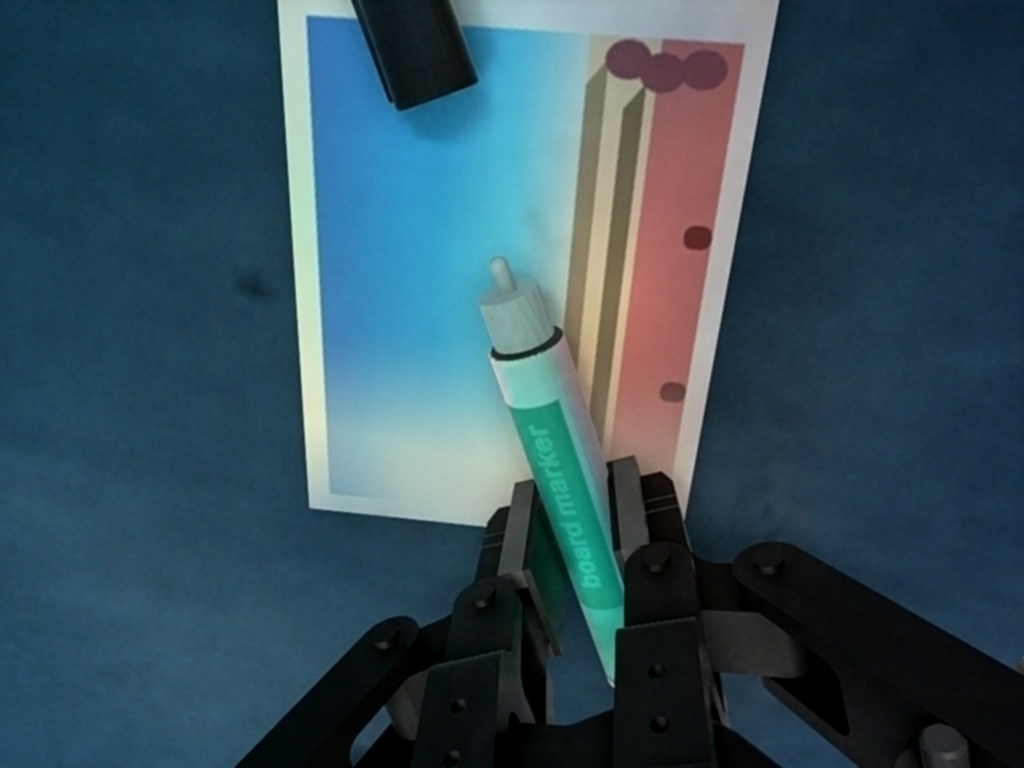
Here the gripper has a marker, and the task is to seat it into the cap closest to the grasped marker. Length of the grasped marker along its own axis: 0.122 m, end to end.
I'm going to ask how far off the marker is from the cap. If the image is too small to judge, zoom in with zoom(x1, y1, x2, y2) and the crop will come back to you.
zoom(250, 50, 730, 530)
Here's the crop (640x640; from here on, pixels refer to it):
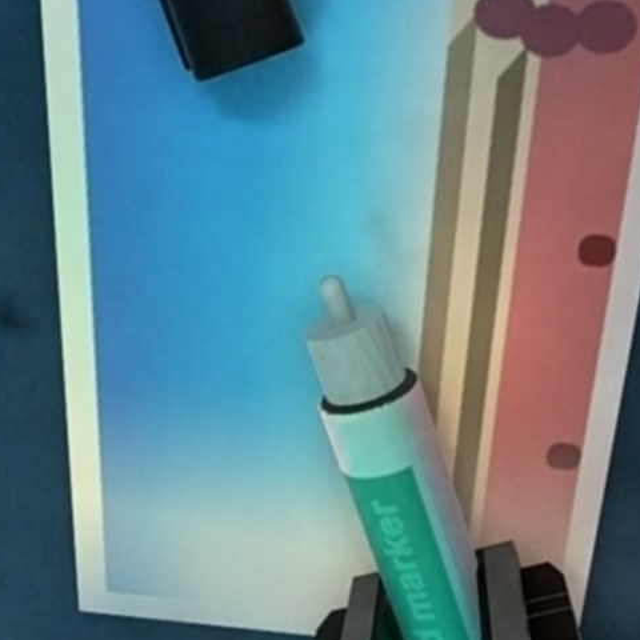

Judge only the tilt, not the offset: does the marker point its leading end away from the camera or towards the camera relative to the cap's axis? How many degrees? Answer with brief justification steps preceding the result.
Leading end at (328, 275)
50 mm back along its center line: (424, 555)
If it were straight, that would be at (428, 562)
The difference has a component of 7.1 px away from the camera
At about 2.94 px/mm, that's 7.1 / 2.94 = 2.4 mm
Its tail end leans asin(2.4 / 50) = 3° that way, so its leading end points towards the camera
=> Towards, 3°

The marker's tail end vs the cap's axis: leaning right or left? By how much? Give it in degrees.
0°

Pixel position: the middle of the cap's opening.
(251, 63)

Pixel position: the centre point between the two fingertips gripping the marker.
(448, 624)

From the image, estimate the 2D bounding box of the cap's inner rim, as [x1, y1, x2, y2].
[204, 46, 298, 81]

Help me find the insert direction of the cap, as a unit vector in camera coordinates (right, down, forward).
[-0.32, -0.88, -0.36]

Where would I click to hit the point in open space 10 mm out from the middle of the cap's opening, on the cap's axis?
(276, 134)

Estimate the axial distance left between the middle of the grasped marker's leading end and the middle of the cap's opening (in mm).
30.5 mm

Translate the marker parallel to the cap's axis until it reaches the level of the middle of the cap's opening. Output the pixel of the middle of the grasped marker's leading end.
(254, 63)

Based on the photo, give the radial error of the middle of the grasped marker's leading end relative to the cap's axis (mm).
6.4 mm
